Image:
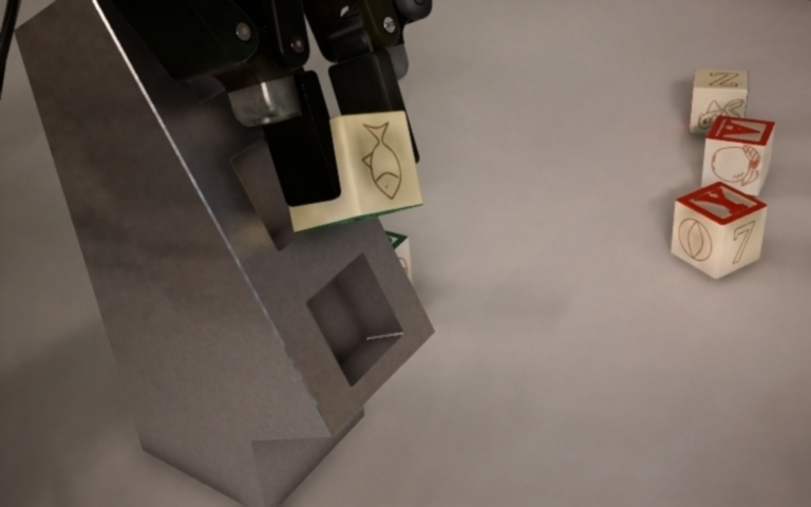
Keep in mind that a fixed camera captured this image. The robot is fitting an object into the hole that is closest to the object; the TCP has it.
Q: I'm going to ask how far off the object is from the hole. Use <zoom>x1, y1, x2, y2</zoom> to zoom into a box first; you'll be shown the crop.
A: <zoom>190, 40, 430, 280</zoom>
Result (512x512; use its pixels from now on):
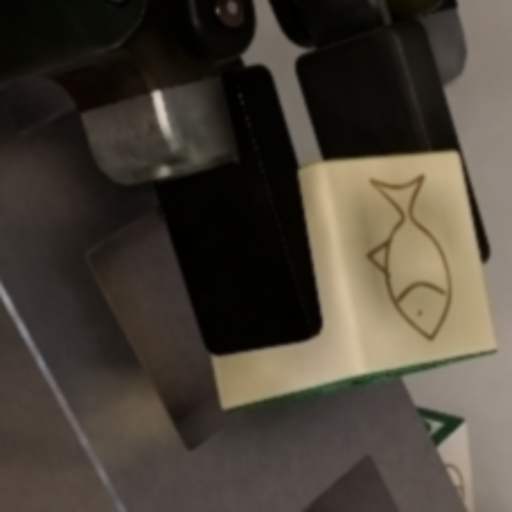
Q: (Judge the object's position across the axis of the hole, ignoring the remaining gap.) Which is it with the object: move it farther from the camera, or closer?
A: Move it closer to the camera, 11.2 mm.
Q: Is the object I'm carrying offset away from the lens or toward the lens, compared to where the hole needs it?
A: It's offset away from the lens.
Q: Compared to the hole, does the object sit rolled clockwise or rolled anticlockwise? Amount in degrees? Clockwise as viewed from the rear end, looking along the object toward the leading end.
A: 21° clockwise
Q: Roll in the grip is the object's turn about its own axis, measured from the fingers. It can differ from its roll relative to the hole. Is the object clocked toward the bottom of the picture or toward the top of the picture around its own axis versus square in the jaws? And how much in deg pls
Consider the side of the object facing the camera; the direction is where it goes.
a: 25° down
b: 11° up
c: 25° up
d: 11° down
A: b
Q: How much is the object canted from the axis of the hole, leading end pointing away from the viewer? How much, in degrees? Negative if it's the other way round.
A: 1
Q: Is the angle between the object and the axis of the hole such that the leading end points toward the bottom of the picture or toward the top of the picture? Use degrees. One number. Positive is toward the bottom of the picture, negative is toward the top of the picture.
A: -1
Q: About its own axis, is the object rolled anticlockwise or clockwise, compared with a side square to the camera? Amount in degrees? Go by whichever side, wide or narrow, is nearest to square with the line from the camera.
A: 7° clockwise
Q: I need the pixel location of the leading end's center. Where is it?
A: [272, 301]
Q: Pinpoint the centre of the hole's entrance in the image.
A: [206, 305]
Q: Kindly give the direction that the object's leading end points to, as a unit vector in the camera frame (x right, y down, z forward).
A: [-0.72, 0.14, 0.68]
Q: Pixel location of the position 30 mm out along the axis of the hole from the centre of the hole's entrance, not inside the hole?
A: [346, 259]
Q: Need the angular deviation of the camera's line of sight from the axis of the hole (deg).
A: 42
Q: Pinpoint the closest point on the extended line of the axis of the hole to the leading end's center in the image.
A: [214, 302]
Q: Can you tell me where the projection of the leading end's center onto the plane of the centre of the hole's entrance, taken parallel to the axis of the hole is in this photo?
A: [264, 304]
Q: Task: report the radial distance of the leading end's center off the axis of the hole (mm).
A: 11.5
